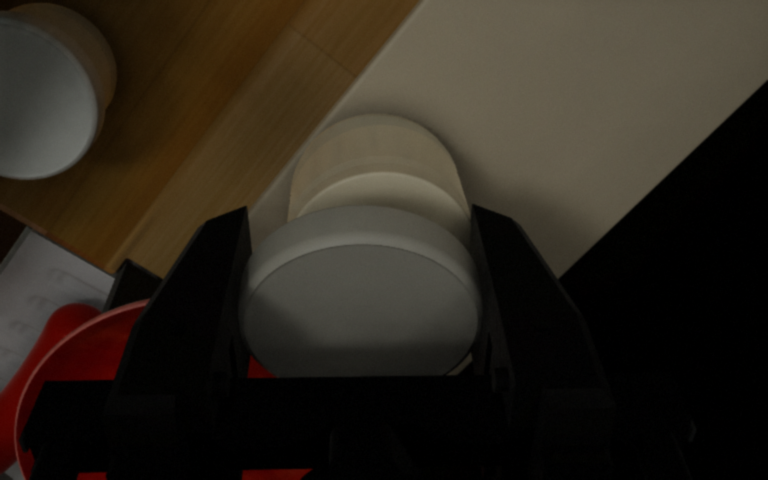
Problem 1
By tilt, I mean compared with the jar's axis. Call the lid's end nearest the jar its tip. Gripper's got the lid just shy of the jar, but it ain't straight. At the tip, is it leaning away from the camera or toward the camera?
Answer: Toward
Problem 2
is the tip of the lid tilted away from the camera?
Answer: no
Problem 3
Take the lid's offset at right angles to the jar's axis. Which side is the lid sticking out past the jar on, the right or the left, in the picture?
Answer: left
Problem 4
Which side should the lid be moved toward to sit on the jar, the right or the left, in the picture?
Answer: right
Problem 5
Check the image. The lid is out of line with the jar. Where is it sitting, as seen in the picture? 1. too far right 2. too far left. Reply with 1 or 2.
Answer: 2
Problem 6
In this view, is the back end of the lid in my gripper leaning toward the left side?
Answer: Yes
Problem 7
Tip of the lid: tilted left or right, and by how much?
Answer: Right by 2°
